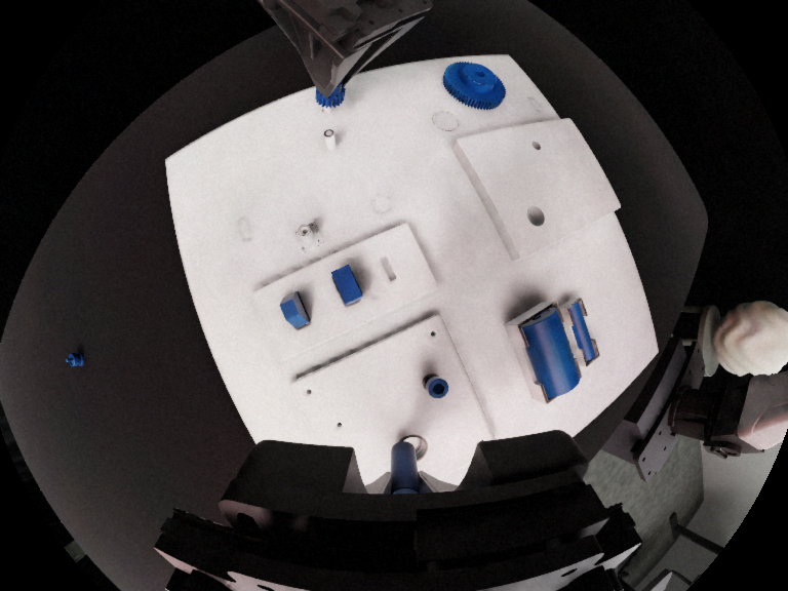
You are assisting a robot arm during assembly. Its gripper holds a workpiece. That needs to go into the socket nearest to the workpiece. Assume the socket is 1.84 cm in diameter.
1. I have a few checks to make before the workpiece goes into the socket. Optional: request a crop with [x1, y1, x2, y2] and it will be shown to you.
[350, 420, 460, 530]
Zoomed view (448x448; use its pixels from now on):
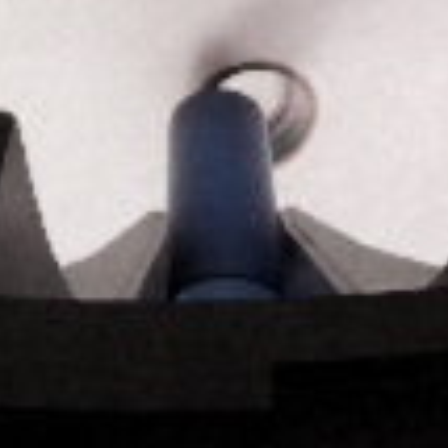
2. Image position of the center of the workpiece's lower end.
(217, 126)
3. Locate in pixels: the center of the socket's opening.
(255, 118)
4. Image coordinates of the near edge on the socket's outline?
(237, 73)
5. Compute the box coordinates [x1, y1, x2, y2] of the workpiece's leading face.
[168, 86, 266, 165]
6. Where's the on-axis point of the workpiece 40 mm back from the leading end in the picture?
(224, 277)
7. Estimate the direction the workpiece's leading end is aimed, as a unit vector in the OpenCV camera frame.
[0.01, -0.01, 1.00]
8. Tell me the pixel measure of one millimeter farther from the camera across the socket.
5.0
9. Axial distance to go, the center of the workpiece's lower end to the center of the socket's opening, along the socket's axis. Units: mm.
9.8 mm
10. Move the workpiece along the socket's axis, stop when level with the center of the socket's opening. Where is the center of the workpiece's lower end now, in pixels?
(209, 102)
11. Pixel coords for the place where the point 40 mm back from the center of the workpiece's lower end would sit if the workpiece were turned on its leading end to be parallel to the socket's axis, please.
(262, 251)
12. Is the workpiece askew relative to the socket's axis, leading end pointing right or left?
right
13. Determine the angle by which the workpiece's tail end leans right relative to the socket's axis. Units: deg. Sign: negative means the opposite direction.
-8
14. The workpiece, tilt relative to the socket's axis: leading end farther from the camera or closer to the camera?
closer
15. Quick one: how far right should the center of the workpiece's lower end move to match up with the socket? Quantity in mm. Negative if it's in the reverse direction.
6.2
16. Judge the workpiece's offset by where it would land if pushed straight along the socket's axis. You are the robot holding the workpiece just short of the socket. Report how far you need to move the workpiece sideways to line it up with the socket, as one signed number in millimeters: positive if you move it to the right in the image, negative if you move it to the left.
+6.2 mm
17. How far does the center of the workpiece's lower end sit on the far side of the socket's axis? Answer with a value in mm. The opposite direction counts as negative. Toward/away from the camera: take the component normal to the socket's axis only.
-6.0
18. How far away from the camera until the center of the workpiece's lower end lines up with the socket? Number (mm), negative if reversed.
6.0
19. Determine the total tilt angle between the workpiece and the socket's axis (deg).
9°
